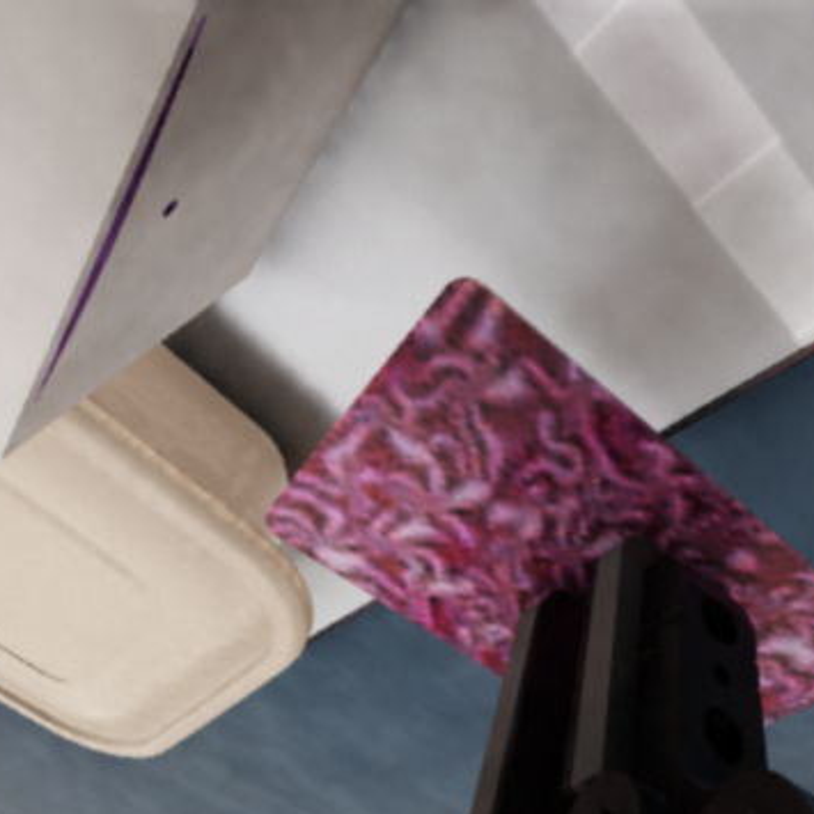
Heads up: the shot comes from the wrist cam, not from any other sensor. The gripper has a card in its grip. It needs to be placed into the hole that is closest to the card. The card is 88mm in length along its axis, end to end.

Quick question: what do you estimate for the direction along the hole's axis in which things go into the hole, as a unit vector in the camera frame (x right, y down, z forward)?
[-0.76, -0.59, -0.28]
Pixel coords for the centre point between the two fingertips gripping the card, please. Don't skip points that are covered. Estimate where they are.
(621, 639)
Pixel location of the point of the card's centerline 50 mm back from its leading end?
(618, 604)
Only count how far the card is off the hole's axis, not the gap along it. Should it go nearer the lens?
No
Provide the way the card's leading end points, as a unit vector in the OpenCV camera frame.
[-0.76, -0.59, -0.29]
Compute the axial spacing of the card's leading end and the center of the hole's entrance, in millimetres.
35.6 mm
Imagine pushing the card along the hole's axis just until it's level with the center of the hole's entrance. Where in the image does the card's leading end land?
(106, 236)
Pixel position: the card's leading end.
(347, 409)
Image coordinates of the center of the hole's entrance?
(111, 239)
